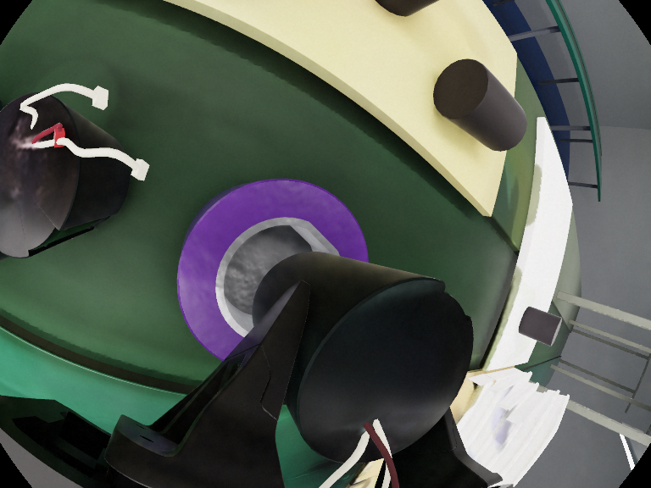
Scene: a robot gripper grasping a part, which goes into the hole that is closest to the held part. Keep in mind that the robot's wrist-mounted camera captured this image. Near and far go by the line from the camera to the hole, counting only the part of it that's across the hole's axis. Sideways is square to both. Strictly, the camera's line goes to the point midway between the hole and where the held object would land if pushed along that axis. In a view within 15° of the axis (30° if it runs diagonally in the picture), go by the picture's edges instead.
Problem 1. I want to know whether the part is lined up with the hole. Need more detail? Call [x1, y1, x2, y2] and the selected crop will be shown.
[140, 98, 530, 488]
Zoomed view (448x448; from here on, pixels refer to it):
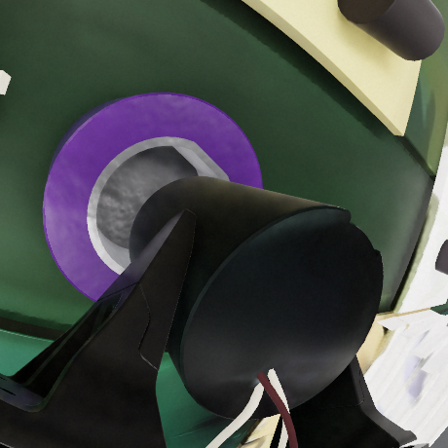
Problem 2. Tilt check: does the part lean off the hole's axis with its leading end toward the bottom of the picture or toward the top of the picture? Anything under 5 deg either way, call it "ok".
ok
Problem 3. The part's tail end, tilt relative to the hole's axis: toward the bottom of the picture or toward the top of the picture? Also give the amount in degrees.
Up, 1 deg
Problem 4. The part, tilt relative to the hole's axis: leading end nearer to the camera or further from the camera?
Further
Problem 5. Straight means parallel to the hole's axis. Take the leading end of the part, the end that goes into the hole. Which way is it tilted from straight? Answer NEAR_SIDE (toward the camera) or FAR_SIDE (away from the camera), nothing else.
FAR_SIDE
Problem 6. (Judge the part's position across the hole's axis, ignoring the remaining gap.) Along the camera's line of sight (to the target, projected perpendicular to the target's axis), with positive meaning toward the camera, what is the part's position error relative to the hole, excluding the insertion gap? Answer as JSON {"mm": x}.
{"mm": -20.3}
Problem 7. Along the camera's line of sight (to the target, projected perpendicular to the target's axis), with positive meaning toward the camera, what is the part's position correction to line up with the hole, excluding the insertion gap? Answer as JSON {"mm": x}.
{"mm": 20.3}
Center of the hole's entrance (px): [165, 215]
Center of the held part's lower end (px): [195, 242]
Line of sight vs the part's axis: 25 deg
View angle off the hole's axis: 28 deg
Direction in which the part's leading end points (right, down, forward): [-0.38, -0.05, 0.92]
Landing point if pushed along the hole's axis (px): [188, 235]
